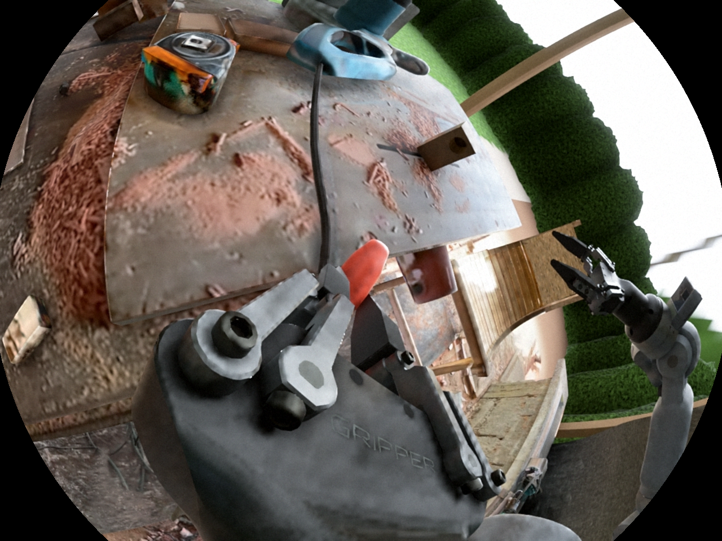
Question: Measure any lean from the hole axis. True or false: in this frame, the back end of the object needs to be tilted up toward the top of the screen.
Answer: True
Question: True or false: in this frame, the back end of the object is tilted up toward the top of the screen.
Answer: False
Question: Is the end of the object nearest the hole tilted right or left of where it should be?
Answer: right
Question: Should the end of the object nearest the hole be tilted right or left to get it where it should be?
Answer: left
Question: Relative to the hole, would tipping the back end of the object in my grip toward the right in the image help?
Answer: Yes
